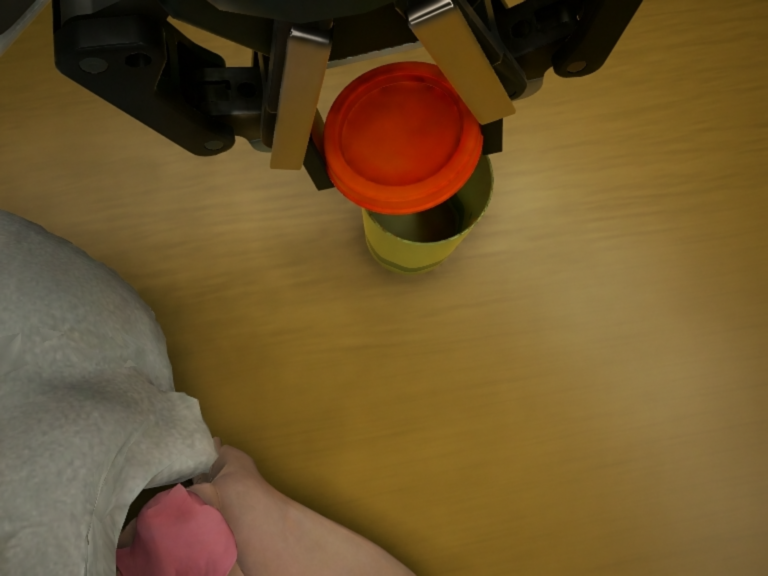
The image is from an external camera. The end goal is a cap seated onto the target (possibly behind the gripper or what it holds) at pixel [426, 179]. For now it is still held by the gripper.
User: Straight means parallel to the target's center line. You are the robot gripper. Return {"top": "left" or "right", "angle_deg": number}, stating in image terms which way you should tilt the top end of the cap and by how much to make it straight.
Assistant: {"top": "right", "angle_deg": 7}
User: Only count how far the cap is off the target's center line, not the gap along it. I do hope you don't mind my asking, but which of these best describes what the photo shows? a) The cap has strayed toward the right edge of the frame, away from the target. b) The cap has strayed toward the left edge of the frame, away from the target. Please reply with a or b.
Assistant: b
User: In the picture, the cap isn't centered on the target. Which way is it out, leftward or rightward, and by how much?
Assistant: Leftward, 8.2 mm
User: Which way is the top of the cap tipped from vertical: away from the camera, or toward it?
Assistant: away
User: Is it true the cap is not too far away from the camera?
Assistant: No
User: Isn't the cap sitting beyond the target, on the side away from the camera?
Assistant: Yes
